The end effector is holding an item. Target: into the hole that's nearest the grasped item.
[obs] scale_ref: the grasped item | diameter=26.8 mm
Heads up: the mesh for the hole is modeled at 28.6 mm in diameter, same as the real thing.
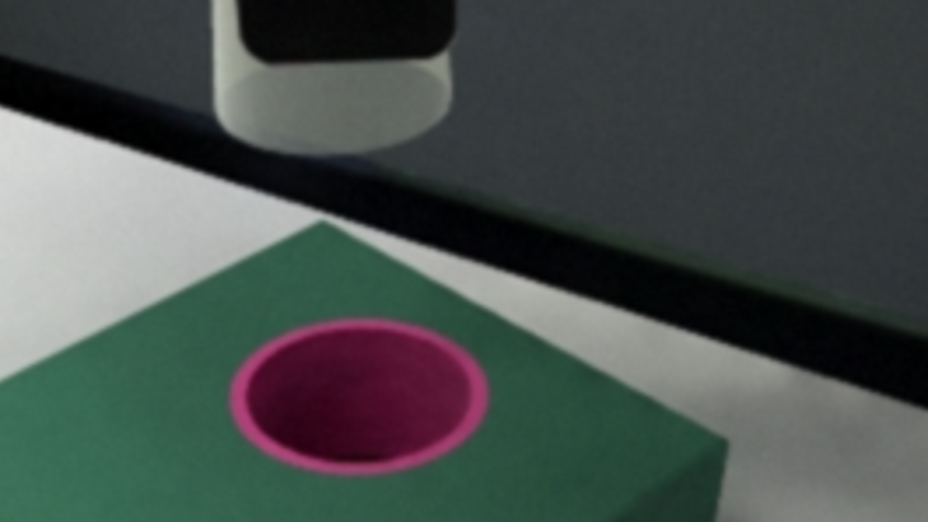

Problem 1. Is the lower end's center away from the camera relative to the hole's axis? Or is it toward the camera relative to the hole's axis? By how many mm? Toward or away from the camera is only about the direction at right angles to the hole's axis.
away, 6 mm
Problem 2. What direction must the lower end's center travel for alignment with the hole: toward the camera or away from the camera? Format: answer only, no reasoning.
toward
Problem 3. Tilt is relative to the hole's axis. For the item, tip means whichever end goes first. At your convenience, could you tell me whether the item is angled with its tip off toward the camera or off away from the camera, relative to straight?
Toward
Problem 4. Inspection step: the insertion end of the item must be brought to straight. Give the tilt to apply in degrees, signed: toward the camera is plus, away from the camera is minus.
-2°
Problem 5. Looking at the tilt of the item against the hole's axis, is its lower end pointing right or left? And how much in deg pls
right, 2 degrees
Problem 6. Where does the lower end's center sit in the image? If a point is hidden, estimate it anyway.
[333, 102]
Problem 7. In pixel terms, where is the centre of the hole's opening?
[358, 392]
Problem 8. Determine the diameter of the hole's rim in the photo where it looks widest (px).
226 px
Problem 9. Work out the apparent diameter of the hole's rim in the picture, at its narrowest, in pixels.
135 px
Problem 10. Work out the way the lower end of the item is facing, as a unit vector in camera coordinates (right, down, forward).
[0.07, 0.74, 0.67]
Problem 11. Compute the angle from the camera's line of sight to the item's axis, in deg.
66 degrees
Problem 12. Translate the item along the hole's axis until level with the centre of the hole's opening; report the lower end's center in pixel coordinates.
[340, 363]
